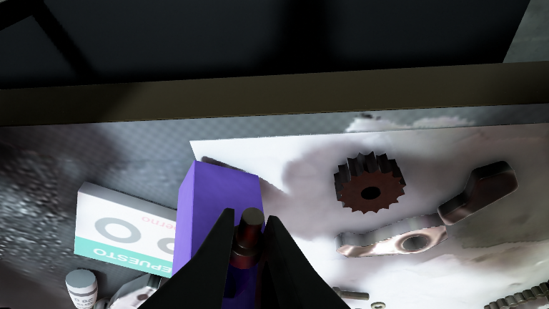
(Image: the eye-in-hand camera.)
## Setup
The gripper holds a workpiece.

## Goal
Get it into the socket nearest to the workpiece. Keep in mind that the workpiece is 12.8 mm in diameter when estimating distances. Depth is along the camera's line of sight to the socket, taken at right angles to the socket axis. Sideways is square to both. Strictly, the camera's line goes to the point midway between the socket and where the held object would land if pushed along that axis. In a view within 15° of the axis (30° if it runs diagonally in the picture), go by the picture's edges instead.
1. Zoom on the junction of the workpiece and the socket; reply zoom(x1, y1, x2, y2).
zoom(170, 179, 300, 309)
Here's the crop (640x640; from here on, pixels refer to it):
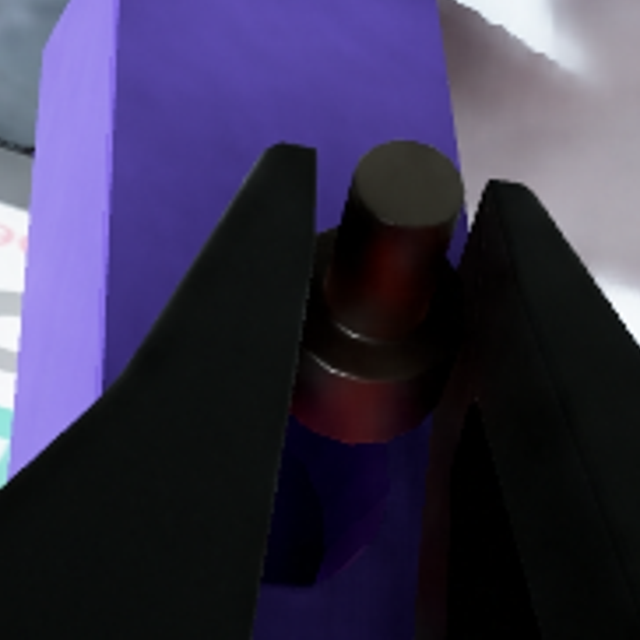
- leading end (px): (356, 361)
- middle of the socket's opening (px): (281, 461)
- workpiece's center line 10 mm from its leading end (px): (382, 275)
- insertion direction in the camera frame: [-0.49, 0.64, 0.59]
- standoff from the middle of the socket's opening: 13 mm
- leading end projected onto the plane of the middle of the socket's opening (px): (284, 438)
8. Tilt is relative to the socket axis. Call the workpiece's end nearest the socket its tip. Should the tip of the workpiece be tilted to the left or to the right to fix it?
The tip should be tilted to the left.
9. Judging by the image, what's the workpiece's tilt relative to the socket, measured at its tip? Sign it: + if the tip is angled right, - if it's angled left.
15.3°
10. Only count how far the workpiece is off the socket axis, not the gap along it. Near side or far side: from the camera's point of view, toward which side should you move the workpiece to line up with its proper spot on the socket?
Near side
